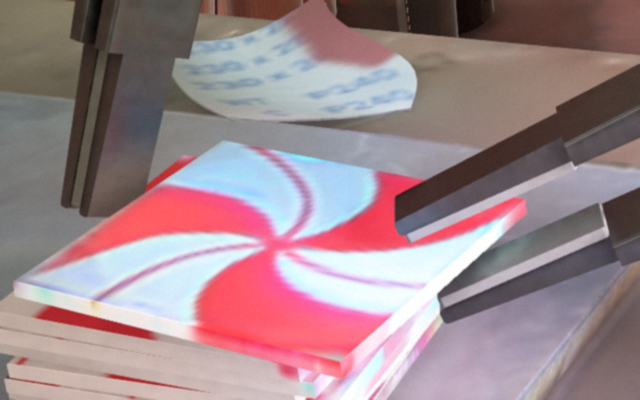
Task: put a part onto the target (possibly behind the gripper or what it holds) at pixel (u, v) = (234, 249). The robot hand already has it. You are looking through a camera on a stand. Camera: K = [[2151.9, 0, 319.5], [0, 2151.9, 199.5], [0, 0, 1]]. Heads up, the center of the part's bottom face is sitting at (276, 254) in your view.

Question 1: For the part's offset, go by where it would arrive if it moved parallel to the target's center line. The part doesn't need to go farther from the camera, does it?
Yes, it does.
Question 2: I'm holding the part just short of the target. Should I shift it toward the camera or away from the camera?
I should shift it away from the camera.
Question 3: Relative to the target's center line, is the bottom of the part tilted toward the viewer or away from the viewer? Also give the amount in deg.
Toward, 1°
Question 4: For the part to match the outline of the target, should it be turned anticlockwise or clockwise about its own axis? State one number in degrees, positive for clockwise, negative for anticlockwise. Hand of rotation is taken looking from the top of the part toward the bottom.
-1
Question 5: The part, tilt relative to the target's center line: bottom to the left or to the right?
Left
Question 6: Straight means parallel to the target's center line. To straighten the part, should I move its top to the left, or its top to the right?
Top to the left
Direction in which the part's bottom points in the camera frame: [0.06, 0.90, 0.43]
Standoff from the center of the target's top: 9.9 mm
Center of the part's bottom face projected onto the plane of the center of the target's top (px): (281, 286)
